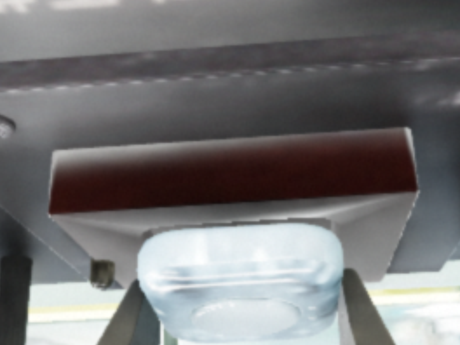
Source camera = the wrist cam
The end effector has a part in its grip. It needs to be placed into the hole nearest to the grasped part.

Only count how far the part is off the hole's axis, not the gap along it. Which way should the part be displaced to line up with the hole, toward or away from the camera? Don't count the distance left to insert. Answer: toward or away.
away
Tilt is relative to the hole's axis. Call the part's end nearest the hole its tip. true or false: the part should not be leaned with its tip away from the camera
true
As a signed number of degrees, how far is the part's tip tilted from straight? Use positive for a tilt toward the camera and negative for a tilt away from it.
-7°
